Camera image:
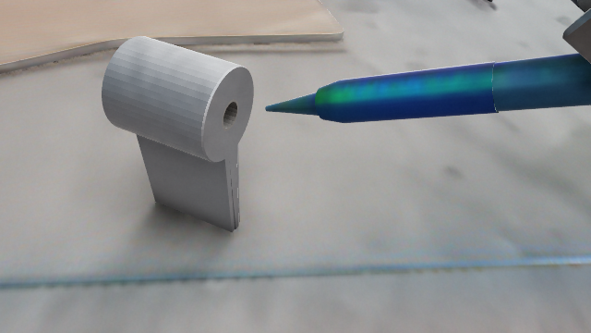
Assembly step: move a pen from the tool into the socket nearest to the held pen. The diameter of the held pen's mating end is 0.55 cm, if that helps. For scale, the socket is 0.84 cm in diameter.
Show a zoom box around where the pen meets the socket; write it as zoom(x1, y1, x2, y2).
zoom(180, 0, 360, 180)
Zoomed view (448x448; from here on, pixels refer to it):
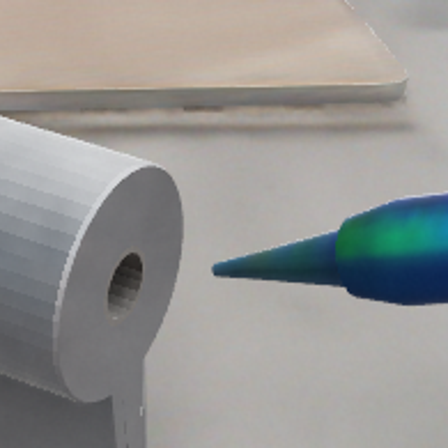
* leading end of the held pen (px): (215, 269)
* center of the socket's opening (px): (125, 286)
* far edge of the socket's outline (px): (139, 290)
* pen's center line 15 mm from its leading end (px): (327, 259)
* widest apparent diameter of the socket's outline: 69 px
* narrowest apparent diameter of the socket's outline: 29 px
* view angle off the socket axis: 65.2 degrees
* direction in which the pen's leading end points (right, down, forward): [-0.85, 0.02, 0.53]
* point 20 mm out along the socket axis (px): (272, 335)
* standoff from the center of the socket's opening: 12.2 mm
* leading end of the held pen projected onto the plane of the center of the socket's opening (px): (124, 240)

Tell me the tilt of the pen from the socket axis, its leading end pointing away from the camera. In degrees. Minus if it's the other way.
16.1

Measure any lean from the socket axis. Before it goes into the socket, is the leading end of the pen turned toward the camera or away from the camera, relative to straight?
away

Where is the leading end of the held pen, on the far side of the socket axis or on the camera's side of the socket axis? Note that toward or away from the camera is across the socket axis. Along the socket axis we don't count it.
camera's side
